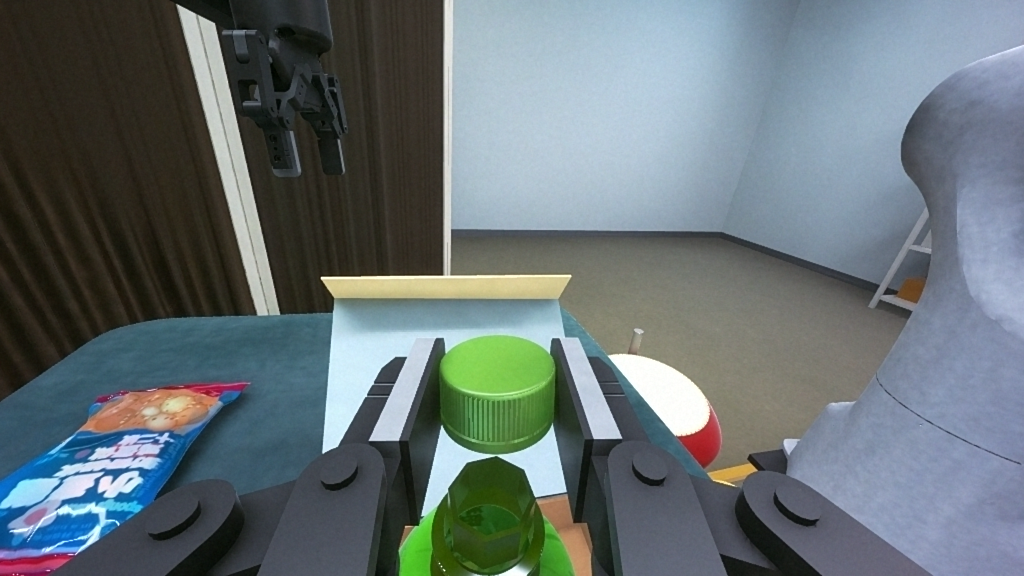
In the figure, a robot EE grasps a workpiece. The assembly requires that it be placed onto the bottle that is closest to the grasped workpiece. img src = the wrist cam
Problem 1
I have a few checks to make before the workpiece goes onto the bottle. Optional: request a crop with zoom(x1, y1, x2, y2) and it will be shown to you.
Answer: zoom(310, 246, 640, 576)
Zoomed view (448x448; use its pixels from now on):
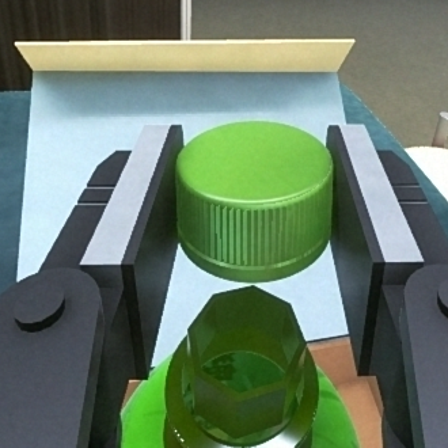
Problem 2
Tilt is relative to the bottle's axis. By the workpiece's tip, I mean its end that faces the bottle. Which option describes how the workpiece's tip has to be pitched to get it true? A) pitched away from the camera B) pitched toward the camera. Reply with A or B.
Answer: A
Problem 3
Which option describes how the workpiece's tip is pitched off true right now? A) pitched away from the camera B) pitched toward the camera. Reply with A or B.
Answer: B
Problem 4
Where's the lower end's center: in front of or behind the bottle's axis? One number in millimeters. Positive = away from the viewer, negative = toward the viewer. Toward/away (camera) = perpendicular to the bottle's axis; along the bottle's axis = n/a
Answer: 6.8
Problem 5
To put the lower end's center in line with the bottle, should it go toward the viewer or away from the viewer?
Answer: toward
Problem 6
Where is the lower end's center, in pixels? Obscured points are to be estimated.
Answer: [254, 223]
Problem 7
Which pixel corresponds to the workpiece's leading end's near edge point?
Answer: [248, 284]
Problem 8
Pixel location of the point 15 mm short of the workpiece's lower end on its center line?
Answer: [254, 158]
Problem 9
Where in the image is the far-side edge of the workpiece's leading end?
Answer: [259, 179]
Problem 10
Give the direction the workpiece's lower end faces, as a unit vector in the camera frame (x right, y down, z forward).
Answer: [-0.01, 0.94, 0.34]
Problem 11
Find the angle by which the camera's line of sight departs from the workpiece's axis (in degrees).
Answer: 50°
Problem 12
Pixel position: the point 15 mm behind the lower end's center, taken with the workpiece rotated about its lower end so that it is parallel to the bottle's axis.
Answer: [260, 162]
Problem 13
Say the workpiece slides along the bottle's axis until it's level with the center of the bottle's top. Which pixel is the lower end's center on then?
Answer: [247, 306]
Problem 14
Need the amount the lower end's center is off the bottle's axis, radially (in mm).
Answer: 6.8 mm
